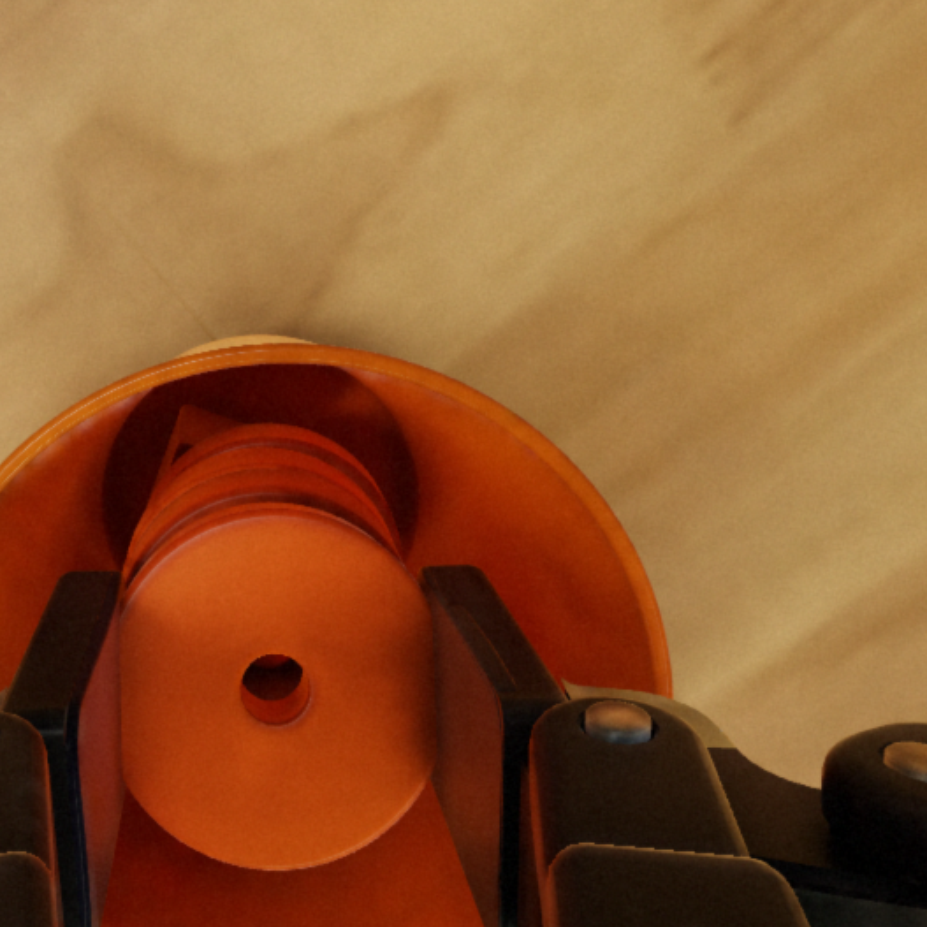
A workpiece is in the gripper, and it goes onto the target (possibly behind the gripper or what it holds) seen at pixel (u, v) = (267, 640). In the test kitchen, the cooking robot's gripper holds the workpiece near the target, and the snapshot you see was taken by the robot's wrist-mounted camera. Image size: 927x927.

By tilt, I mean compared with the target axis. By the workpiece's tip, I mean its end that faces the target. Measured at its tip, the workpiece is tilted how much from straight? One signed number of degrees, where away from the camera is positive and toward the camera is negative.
+12°
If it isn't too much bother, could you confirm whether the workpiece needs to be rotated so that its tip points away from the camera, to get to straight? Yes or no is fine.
No
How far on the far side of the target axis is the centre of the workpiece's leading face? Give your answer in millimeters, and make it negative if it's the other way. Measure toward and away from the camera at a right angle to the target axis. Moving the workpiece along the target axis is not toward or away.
0.1
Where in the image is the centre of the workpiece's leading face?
[271, 667]
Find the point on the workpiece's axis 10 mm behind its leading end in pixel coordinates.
[273, 688]
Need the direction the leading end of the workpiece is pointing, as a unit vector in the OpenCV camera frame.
[0.04, 0.07, 1.00]
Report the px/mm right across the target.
8.4
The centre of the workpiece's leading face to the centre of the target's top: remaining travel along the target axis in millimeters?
7.4 mm
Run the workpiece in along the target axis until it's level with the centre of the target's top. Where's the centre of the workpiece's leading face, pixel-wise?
[268, 640]
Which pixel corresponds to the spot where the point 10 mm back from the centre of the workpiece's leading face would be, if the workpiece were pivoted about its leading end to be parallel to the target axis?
[275, 708]
